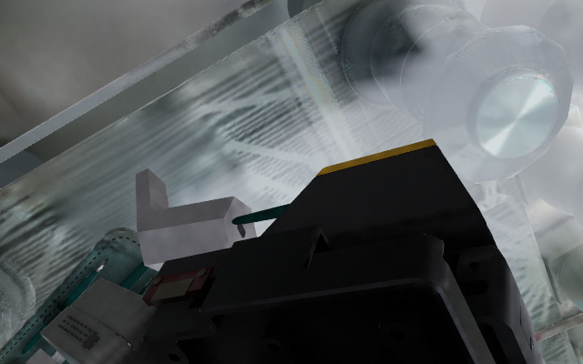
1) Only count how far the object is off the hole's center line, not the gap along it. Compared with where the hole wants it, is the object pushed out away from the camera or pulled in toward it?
Pulled in

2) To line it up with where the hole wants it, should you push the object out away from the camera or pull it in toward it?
Push out

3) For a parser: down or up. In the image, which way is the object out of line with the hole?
up

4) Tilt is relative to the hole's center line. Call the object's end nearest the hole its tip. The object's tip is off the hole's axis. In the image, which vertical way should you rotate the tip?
Up

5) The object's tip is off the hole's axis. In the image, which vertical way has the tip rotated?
Down

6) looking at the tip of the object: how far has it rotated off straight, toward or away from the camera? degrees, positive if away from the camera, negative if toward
+9°

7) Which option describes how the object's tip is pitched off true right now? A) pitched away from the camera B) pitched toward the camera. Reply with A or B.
A
